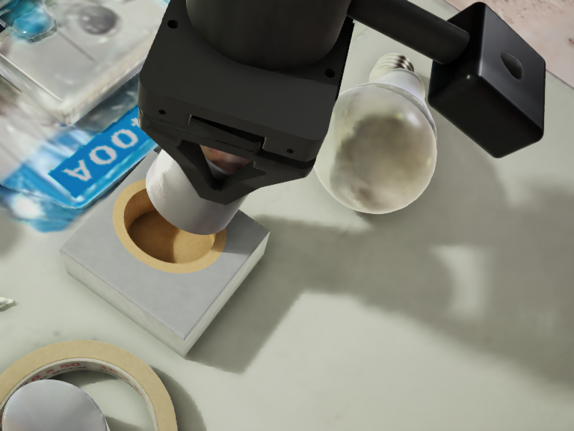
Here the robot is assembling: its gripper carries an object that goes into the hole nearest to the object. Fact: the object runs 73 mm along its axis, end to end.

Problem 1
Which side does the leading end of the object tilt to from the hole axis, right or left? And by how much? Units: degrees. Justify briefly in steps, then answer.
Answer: Leading end at (189, 195)
30 mm back along its center line: (208, 169)
If it were straight, that would be at (190, 168)
The difference has a component of 17.7 px right
At about 2.07 px/mm, that's 17.7 / 2.07 = 8.6 mm
Its top leans asin(8.6 / 30) = 17° that way, so its leading end points left
So: Left, 17°
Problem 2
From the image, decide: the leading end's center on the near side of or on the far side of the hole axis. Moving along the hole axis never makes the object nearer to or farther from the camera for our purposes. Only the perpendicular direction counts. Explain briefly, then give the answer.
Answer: Leading end at (189, 195), hole at (169, 224)
Gap along the axis ≈ 15.4 mm
Pushed straight in, it lands at (188, 208)
Its miss has a component of 16.0 px to the far side
Scale that way ≈ 1.7 px/mm
Offset = 16.0 / 1.7 = 9.4 mm
So: Far side
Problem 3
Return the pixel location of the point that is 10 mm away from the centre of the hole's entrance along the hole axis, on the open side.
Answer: (169, 216)
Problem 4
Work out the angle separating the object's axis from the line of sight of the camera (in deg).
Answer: 32°
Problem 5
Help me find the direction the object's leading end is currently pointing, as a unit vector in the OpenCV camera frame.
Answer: [-0.41, 0.41, 0.82]
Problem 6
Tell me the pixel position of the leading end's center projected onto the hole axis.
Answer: (169, 211)
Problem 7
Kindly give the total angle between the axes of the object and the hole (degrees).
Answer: 17°
